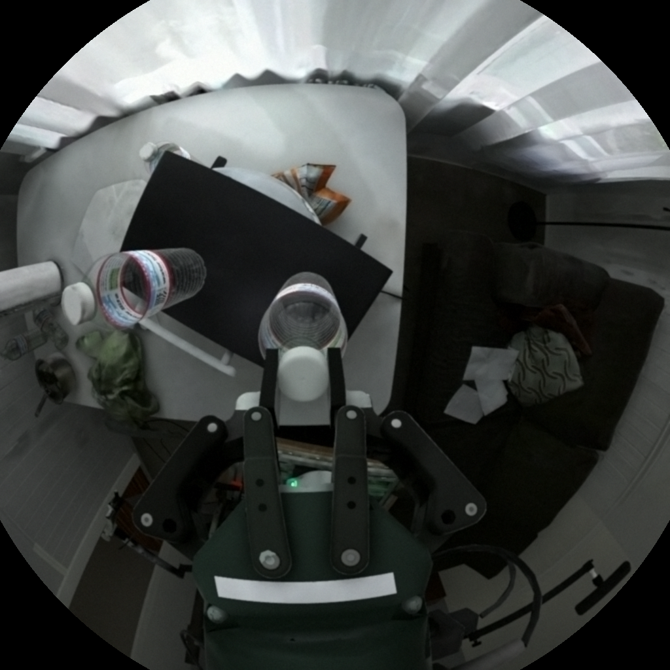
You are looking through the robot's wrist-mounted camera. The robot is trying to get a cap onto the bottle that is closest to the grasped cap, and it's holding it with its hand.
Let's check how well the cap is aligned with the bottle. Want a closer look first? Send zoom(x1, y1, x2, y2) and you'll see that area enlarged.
zoom(240, 320, 340, 420)
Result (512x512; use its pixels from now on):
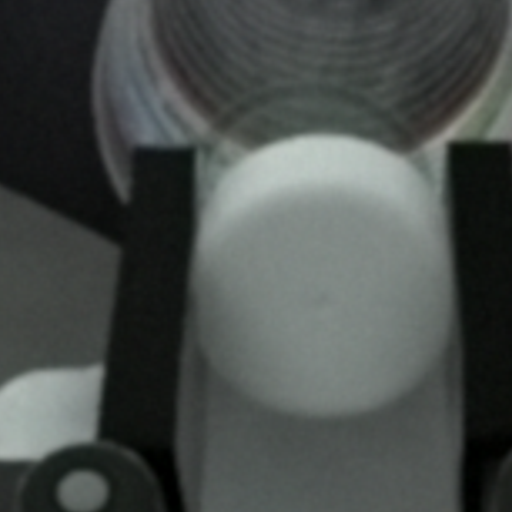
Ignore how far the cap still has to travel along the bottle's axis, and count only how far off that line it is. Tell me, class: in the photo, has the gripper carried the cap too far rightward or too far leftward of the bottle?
It has carried it too far rightward.
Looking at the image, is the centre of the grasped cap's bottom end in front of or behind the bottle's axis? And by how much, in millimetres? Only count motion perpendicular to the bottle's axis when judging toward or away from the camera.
behind, 2 mm
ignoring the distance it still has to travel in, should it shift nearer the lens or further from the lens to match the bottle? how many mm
nearer the lens, 2 mm
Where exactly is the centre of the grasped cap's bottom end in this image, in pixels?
(324, 258)
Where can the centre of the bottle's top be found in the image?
(309, 203)
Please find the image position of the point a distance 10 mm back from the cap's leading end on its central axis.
(323, 301)
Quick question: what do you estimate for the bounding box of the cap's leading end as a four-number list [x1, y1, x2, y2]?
[194, 136, 453, 371]
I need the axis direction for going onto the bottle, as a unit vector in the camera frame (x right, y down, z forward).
[-0.09, -0.33, 0.94]
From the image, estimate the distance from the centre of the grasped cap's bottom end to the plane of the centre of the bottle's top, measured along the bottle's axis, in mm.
10 mm
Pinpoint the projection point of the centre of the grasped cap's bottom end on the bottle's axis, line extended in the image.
(305, 244)
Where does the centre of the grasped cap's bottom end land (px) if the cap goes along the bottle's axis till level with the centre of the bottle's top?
(326, 217)
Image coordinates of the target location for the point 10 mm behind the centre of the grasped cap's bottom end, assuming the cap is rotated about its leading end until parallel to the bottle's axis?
(322, 304)
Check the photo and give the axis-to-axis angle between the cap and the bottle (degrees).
2.1°
